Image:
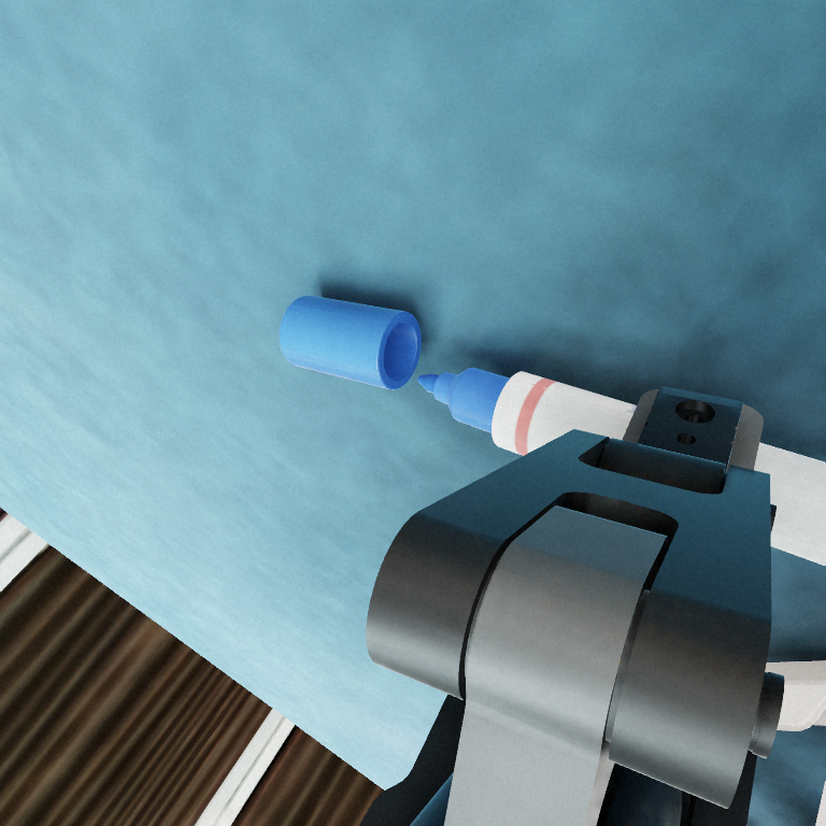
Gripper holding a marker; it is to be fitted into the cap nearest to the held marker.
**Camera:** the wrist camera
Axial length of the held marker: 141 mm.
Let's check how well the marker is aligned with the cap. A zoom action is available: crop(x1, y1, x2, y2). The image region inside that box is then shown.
crop(360, 270, 540, 450)
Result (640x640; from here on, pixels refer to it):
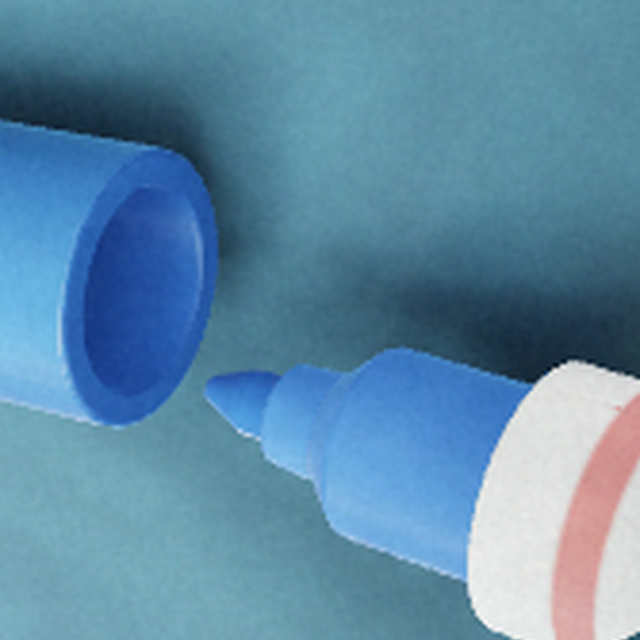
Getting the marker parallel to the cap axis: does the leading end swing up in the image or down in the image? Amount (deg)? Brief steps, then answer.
Leading end at [209, 387]
20 mm back along its center line: [461, 470]
If it were straight, that would be at [468, 447]
The difference has a component of 24.7 px down in the image
At about 15.41 px/mm, that's 24.7 / 15.41 = 1.6 mm
Its tail end leans asin(1.6 / 20) = 5° that way, so its leading end points up in the image
Final answer: Down, 5°
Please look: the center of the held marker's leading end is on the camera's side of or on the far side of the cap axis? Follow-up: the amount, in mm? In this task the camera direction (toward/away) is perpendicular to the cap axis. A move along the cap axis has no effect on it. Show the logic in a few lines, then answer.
Leading end at [209, 387], cap at [145, 290]
Gap along the axis ≈ 2.5 mm
Pushed straight in, it lands at [178, 380]
Its miss has a component of 51.8 px away from the camera
Scale that way ≈ 7.63 px/mm
Offset = 51.8 / 7.63 = 6.8 mm
Final answer: Far side, 6.8 mm
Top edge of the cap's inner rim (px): [167, 187]
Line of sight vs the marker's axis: 60°
